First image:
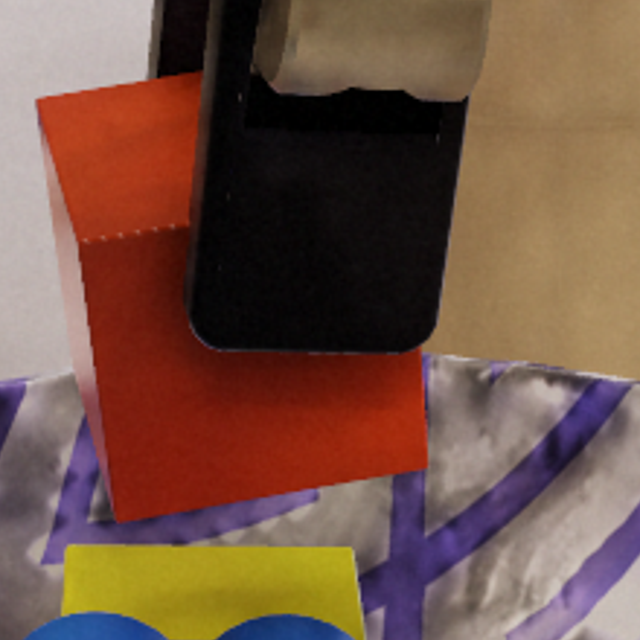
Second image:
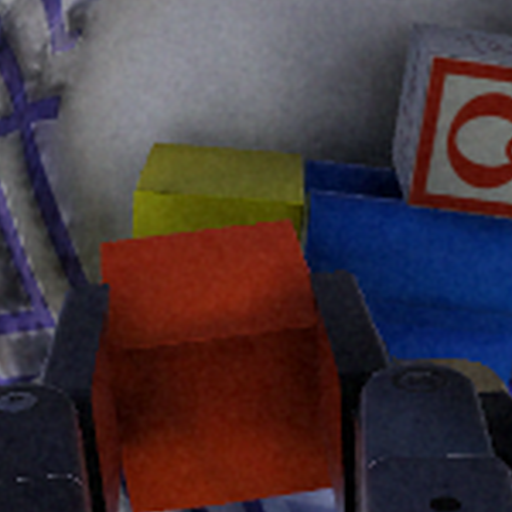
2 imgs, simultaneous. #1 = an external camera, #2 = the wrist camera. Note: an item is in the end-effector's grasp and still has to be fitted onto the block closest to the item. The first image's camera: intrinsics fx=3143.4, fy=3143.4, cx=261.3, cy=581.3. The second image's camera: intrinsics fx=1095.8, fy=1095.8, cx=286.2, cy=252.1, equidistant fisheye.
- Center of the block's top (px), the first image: (212, 606)
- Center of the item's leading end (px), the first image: (244, 415)
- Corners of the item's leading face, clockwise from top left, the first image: (71, 364), (362, 315), (430, 470), (115, 525)
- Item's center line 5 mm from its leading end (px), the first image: (239, 370)
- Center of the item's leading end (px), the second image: (204, 310)
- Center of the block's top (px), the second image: (213, 275)
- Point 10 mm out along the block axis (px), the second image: (210, 300)
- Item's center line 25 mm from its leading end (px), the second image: (221, 408)
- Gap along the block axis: 20 mm
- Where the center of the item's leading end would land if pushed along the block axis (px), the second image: (211, 261)
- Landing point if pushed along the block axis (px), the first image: (240, 604)
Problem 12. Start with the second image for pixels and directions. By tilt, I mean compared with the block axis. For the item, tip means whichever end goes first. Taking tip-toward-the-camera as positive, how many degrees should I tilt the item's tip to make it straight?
-6 degrees
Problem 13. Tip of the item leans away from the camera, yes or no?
No
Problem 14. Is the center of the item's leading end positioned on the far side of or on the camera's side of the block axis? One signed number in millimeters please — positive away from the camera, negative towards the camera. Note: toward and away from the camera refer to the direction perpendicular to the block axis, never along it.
-3
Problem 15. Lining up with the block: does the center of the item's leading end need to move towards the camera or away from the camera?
Away
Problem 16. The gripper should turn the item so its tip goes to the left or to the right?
So the tip goes to the right.
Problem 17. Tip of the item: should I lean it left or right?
Right.
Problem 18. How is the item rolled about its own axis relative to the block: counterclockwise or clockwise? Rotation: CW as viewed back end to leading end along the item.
Counterclockwise
